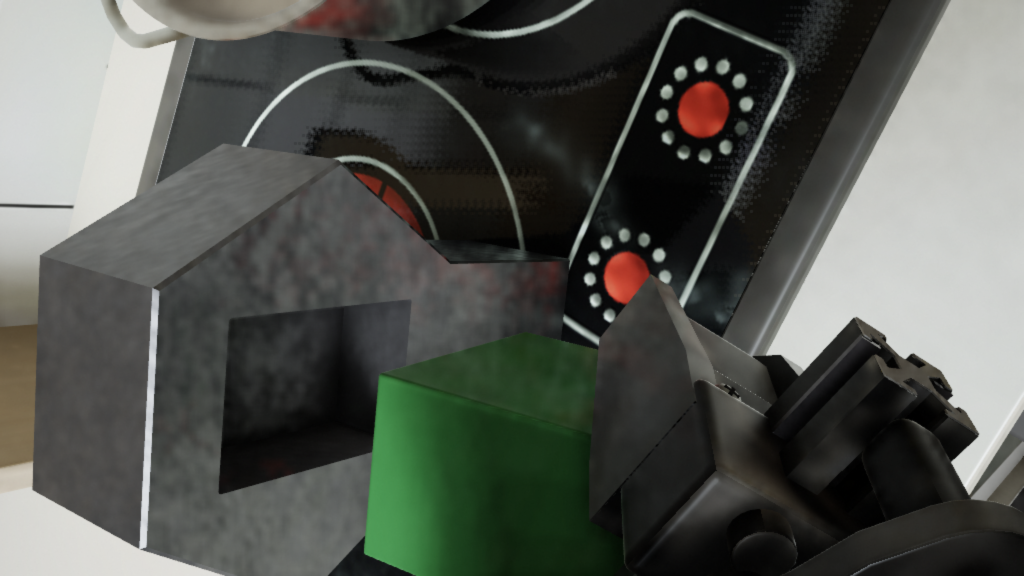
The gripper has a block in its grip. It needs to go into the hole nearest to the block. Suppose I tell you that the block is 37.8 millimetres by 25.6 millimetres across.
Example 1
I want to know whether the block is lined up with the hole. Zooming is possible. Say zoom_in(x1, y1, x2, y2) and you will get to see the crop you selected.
zoom_in(110, 26, 660, 576)
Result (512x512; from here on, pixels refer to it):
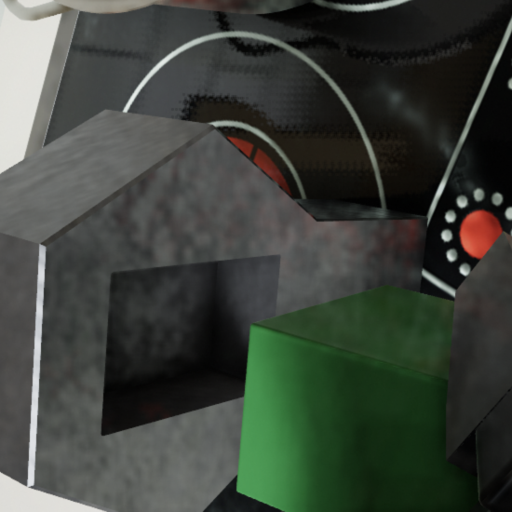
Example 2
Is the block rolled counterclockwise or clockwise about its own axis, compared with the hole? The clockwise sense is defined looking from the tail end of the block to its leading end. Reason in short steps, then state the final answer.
Across its leading end, its midline runs from [310, 453] to [325, 301]
Matched to the hole, that would run from [308, 453] to [326, 300]
So it's rolled about 2° counterclockwise
Final answer: Counterclockwise
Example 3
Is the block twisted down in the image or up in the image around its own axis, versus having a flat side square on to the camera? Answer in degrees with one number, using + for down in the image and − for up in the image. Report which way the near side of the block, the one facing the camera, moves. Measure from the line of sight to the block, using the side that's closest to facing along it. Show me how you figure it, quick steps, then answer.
Across its leading end, its midline runs from [310, 453] to [325, 301]
Square to the camera, that would run from [292, 456] to [342, 302]
So it's rolled about 23° down in the image
Final answer: 23
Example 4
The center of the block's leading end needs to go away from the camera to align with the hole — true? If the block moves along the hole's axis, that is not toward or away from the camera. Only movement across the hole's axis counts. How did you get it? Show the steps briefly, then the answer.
Leading end at [317, 378], hole at [198, 337]
Gap along the axis ≈ 23.4 mm
Pushed straight in, it lands at [214, 343]
Its miss has a component of 16.9 px away from the camera
Scale that way ≈ 4.01 px/mm
Offset = 16.9 / 4.01 = 4.2 mm
Final answer: No
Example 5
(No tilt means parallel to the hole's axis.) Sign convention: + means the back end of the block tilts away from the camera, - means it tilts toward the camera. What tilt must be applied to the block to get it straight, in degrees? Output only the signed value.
-5
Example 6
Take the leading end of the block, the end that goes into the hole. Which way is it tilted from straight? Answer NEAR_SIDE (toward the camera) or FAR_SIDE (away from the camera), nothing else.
NEAR_SIDE
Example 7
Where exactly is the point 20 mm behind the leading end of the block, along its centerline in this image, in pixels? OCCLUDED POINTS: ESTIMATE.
[427, 413]
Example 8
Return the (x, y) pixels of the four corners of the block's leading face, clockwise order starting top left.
[248, 322], [386, 283], [370, 421], [234, 492]
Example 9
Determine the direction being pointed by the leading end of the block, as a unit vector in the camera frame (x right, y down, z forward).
[-0.85, -0.19, 0.49]
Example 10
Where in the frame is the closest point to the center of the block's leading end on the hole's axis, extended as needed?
[302, 372]
